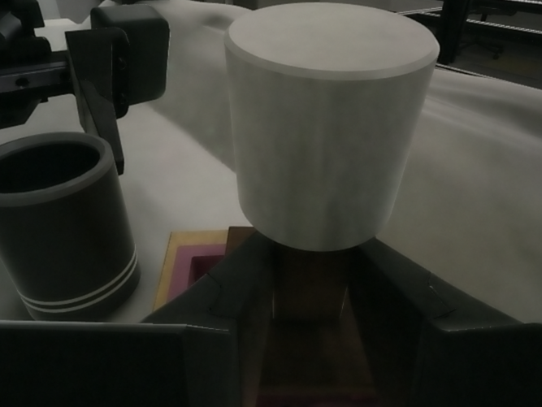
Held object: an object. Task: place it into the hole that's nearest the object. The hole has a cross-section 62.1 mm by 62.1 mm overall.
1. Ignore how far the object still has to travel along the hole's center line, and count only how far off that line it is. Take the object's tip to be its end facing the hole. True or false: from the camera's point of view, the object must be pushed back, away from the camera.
False

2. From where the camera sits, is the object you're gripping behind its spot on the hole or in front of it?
Behind

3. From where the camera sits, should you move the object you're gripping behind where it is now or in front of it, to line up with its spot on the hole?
In front

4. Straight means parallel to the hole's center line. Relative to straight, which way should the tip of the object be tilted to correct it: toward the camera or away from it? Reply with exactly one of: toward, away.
toward

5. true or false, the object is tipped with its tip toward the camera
false

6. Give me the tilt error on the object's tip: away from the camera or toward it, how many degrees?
Away from the camera, 7°

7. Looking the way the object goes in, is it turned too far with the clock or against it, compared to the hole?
With it

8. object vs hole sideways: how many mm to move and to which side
12 mm, left
